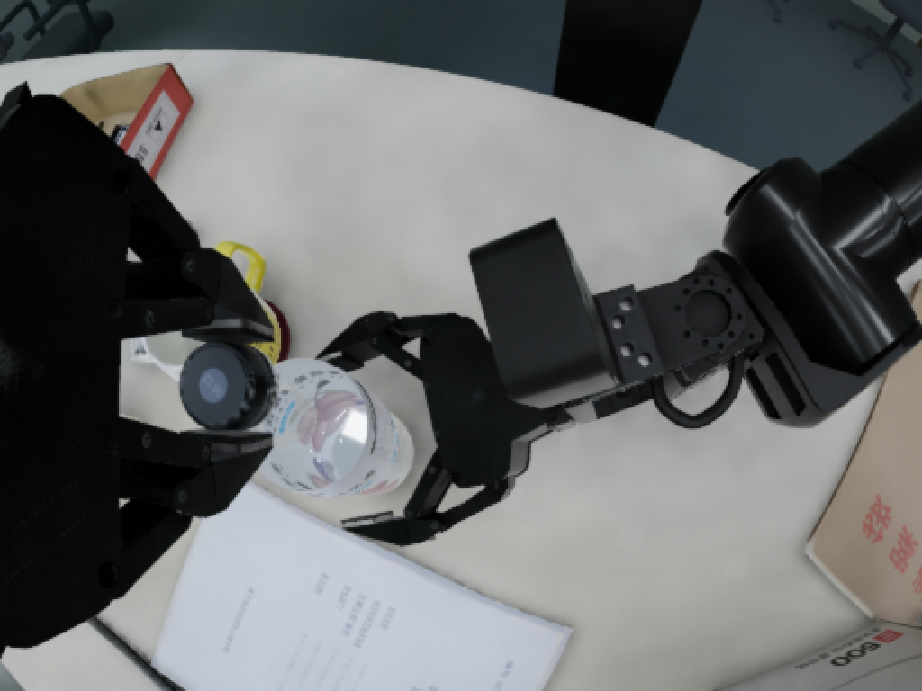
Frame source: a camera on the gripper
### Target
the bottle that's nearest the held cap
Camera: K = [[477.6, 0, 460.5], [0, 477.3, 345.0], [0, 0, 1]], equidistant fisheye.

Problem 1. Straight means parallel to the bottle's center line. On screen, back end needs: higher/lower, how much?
Higher, 10°

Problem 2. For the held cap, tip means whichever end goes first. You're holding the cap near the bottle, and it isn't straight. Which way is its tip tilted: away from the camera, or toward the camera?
away

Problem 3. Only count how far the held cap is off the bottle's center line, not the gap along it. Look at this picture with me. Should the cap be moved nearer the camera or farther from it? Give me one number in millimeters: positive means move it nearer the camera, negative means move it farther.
+6.5 mm

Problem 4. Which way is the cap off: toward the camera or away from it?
Away from the camera, 6.5 mm.

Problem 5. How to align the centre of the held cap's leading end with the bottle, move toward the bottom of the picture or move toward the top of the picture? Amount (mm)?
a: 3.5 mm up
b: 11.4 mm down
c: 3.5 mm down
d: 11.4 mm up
c

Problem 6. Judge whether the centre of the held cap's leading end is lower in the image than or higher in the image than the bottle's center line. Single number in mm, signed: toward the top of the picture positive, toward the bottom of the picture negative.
3.5

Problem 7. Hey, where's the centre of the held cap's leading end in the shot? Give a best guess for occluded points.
(240, 386)

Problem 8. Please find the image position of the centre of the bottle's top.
(268, 409)

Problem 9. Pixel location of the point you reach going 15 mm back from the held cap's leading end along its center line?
(220, 385)

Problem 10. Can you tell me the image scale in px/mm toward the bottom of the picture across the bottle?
2.5

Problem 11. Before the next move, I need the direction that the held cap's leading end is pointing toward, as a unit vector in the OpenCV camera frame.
[0.02, 0.11, 0.99]

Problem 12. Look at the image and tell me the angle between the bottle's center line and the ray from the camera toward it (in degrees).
27

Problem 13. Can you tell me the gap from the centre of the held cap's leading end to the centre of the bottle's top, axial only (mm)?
15.8
